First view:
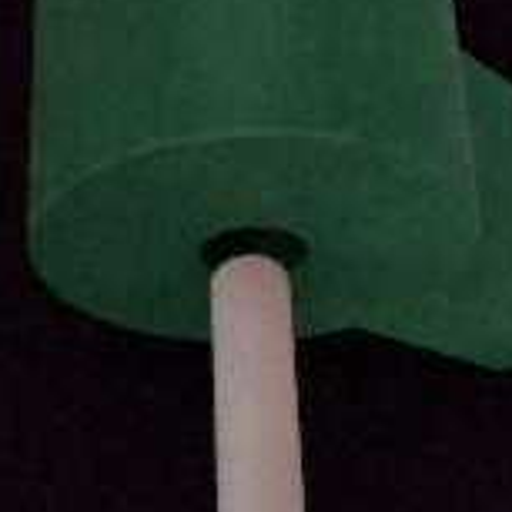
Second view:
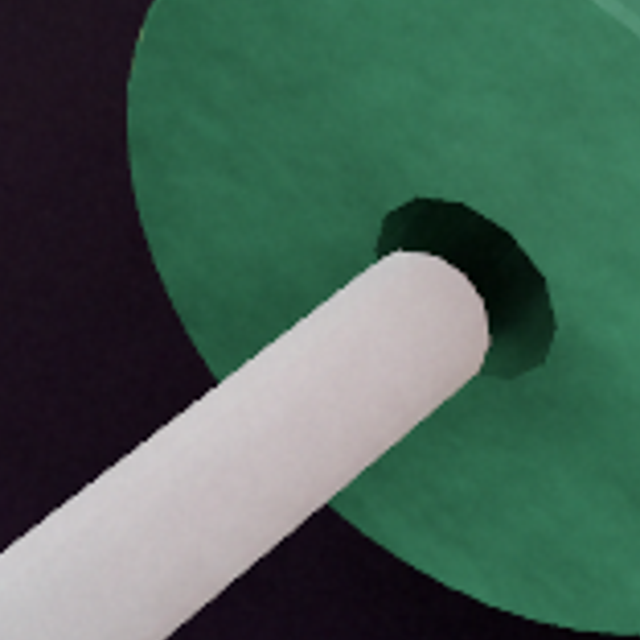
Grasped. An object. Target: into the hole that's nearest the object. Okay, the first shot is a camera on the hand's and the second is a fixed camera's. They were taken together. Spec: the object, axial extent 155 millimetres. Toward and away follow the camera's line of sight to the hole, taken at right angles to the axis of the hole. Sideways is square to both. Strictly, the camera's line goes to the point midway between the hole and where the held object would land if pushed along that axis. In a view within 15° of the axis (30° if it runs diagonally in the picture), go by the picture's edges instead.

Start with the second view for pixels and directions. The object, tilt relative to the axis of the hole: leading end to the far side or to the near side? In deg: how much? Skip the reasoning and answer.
Far side, 6°
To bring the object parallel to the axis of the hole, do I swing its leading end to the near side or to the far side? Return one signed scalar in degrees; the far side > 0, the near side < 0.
-6
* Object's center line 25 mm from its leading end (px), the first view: (259, 478)
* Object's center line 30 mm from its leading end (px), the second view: (117, 569)
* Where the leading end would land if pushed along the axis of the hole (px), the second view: (457, 288)
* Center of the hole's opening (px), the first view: (253, 253)
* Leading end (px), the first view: (249, 272)
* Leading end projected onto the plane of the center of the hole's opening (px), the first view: (248, 254)
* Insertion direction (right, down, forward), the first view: [-0.03, -0.90, 0.43]
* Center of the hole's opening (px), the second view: (464, 289)
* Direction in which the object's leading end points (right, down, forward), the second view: [0.56, -0.41, 0.71]
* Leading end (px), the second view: (435, 310)
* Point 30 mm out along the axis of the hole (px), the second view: (152, 598)
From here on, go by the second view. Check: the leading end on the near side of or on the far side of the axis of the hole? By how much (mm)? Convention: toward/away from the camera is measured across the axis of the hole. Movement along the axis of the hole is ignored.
Far side, 0.4 mm
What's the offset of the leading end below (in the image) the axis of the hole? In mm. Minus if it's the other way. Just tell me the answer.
-0.3
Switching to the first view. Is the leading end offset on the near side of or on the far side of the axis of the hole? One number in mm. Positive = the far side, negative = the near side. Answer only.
0.1
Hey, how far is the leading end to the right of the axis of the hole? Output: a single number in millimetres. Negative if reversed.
-0.5
